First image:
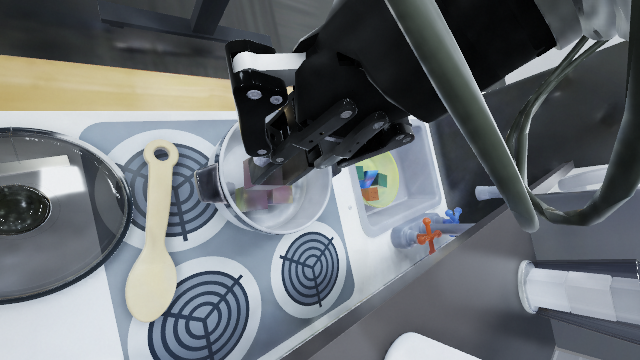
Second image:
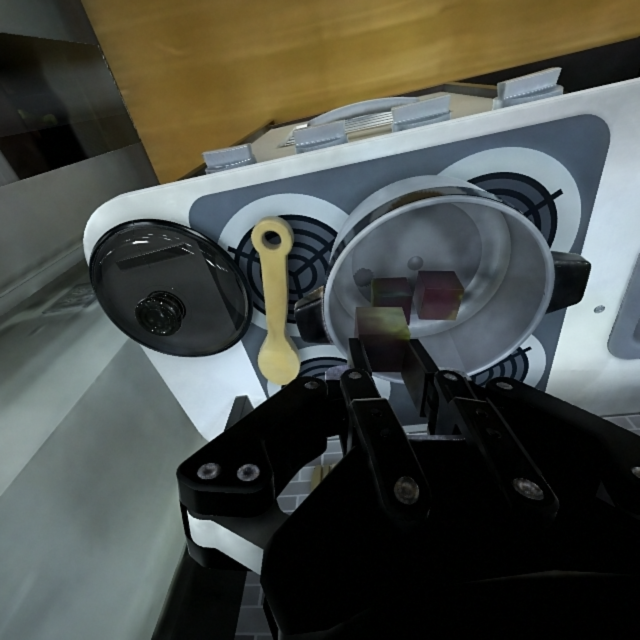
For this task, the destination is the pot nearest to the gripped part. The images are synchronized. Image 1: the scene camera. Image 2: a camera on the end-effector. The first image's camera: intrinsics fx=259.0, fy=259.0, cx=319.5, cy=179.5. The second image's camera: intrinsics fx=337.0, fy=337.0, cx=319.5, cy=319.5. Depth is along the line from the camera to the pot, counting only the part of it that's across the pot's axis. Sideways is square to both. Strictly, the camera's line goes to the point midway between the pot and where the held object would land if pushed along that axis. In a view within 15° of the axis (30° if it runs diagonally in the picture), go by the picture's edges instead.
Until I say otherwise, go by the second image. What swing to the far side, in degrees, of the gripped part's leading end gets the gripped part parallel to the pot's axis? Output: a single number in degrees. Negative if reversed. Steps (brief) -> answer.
If it were straight, the gripped part would be seen about 38° from end-on
It's seen about 36° from end-on
Its tail end leans 38 - 36 = 2° to the near side, so its leading end points to the far side
Answer: -2

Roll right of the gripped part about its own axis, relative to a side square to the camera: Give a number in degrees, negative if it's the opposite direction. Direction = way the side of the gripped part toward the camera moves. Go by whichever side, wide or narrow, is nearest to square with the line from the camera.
13

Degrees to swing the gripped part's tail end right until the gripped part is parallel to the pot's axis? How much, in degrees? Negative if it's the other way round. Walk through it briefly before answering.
Leading end at (376, 325)
20 mm back along its center line: (381, 347)
If it were straight, that would be at (380, 348)
The difference has a component of 1.1 px right
At about 1.94 px/mm, that's 1.1 / 1.94 = 0.6 mm
Its tail end leans asin(0.6 / 20) = 2° that way, so its leading end points left
Answer: -2

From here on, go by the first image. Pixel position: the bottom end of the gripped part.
(257, 175)

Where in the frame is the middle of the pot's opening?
(284, 170)

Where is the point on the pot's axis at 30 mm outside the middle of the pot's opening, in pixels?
(301, 164)

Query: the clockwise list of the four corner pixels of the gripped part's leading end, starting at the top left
(242, 160), (269, 162), (270, 189), (244, 189)

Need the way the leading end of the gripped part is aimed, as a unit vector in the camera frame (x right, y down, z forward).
[-0.62, 0.17, 0.77]

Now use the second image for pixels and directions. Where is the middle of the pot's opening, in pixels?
(433, 309)

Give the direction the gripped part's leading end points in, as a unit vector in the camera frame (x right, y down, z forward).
[0.03, -0.57, 0.82]

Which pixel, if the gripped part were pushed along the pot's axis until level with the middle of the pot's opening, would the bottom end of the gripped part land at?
(376, 319)

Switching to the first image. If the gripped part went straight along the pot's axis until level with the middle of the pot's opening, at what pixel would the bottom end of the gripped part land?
(254, 176)
